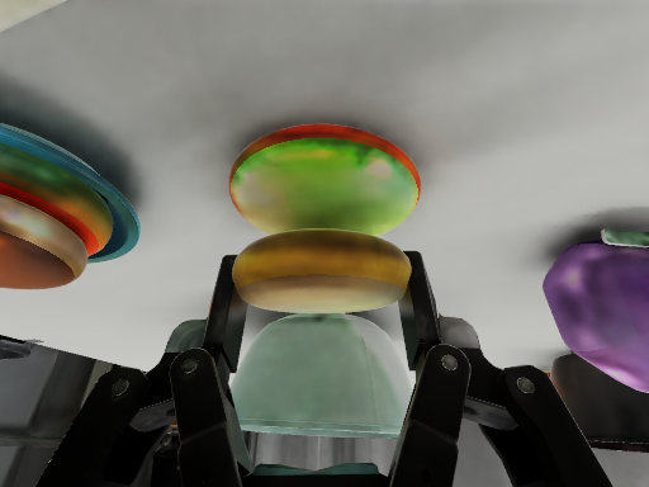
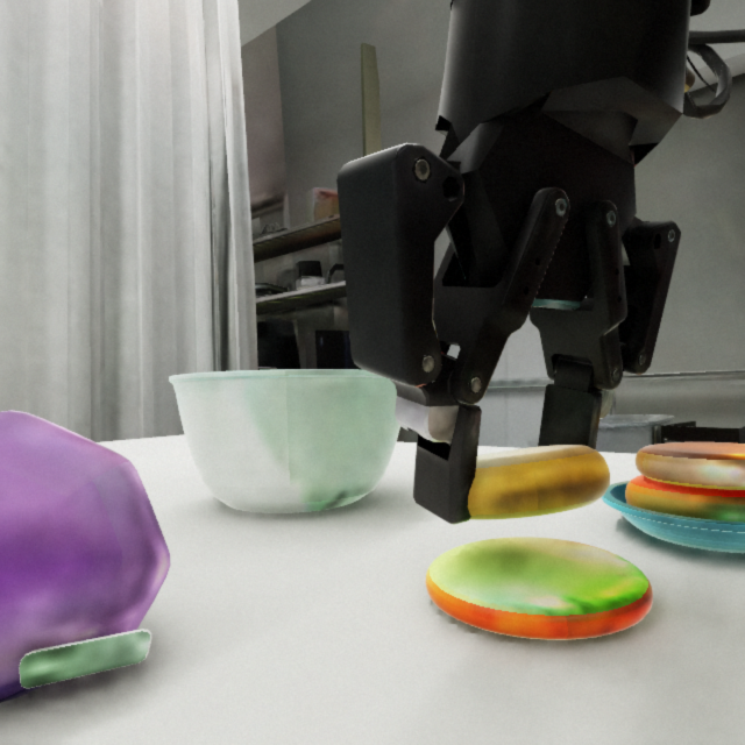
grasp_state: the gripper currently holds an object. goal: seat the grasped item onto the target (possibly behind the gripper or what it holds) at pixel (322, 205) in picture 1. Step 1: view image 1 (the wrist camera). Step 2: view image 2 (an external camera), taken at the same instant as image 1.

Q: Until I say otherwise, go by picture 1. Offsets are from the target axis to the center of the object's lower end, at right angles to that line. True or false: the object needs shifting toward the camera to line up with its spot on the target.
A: True

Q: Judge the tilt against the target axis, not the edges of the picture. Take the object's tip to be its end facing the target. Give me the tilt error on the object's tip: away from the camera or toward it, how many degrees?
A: Toward the camera, 8.4°

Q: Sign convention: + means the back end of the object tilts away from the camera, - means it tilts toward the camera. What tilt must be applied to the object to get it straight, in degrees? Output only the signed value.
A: -8.4

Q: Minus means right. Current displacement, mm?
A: -1.2 mm

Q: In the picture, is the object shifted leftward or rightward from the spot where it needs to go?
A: It's shifted rightward.
